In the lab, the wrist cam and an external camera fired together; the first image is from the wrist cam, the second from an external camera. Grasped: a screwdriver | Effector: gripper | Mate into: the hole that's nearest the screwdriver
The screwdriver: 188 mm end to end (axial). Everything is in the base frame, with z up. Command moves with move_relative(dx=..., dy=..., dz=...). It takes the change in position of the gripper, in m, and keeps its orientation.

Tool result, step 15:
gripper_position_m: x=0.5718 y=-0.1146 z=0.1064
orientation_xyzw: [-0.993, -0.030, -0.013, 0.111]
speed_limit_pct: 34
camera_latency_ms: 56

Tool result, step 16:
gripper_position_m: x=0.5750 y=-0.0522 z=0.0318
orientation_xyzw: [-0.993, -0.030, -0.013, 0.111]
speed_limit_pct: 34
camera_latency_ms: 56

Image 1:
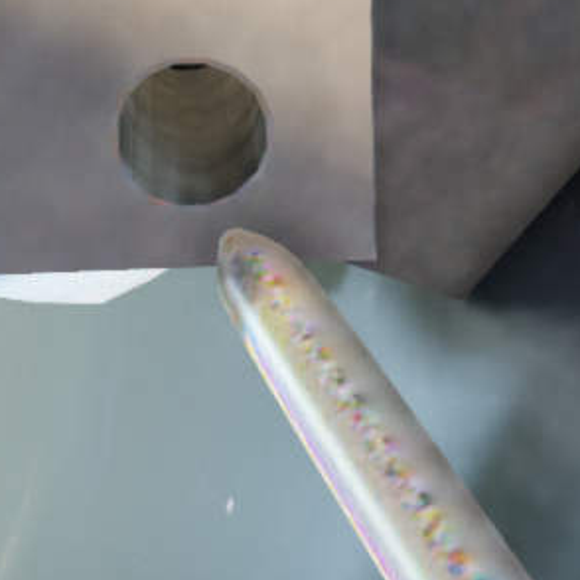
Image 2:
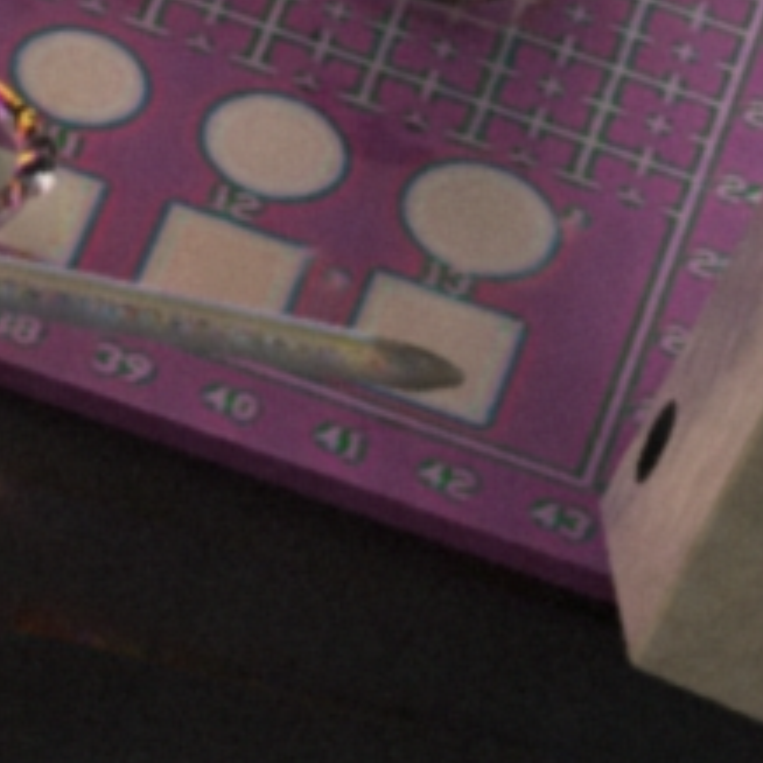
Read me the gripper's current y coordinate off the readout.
-0.0522 m

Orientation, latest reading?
[-0.993, -0.030, -0.013, 0.111]

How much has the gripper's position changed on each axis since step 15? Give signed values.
x=0.0032 y=0.0624 z=-0.0746
